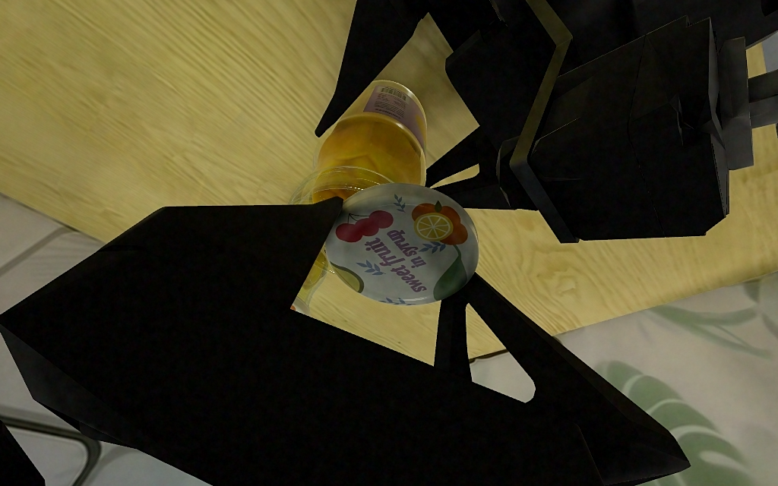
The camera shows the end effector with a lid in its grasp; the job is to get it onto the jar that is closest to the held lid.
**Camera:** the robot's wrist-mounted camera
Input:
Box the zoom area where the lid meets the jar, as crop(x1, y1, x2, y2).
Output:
crop(170, 30, 620, 480)
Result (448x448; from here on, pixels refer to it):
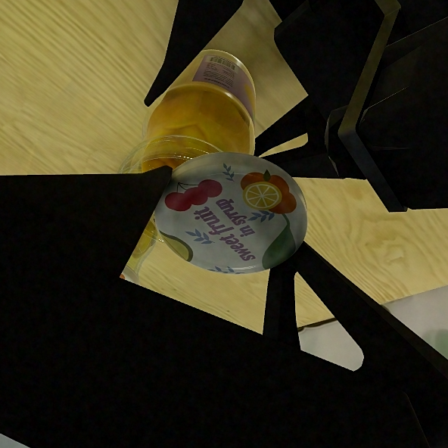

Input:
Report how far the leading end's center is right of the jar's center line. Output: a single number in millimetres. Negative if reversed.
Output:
21

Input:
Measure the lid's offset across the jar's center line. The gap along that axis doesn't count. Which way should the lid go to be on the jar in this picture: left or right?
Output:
left

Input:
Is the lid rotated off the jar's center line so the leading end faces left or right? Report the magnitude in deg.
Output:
right, 1°

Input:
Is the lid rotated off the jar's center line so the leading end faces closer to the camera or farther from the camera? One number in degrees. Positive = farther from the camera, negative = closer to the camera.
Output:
1
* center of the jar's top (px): [178, 208]
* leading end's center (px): [230, 215]
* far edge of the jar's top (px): [174, 248]
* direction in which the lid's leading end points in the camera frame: [0.11, -0.67, 0.73]
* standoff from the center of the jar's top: 2 mm
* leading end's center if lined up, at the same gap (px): [177, 211]
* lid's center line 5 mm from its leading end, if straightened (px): [229, 224]
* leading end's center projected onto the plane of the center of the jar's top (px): [230, 213]
